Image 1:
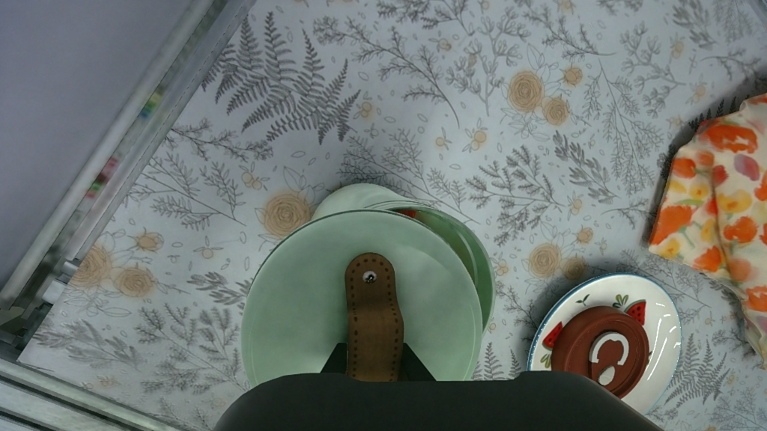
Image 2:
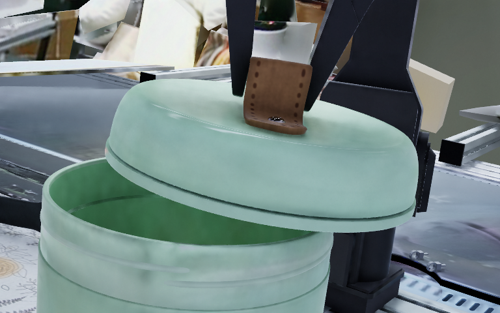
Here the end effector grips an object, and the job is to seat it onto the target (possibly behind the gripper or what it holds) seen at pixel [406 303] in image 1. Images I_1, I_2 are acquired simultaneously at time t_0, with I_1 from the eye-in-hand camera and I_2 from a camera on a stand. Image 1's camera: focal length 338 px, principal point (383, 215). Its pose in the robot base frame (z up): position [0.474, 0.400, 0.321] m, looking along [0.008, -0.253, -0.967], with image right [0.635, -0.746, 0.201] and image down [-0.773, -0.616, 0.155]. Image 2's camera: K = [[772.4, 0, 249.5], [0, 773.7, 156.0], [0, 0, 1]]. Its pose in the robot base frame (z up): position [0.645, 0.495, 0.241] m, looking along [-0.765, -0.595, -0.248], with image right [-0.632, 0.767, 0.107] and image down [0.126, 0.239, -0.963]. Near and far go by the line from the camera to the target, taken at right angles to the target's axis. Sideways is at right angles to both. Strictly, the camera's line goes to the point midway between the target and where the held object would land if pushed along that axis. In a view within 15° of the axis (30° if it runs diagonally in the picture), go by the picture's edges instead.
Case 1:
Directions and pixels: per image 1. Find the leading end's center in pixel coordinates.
(364, 320)
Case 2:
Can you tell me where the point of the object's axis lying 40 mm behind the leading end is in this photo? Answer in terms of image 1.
(371, 370)
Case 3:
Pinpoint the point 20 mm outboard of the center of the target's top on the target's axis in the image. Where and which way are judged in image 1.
(417, 320)
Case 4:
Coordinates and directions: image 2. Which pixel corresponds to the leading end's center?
(260, 174)
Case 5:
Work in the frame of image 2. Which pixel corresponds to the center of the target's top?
(192, 192)
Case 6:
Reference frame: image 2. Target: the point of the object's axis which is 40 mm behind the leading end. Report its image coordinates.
(281, 66)
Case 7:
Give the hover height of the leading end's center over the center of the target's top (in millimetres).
8.3 mm
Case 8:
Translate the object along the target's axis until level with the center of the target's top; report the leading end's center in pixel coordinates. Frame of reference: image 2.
(257, 196)
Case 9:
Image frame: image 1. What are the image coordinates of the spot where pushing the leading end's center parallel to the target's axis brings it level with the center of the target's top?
(361, 313)
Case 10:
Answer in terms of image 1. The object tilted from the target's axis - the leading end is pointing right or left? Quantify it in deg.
Right, 4°
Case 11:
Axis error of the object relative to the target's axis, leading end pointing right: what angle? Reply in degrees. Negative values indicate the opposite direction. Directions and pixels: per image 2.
-5
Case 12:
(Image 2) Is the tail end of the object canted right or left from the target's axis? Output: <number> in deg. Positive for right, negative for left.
5
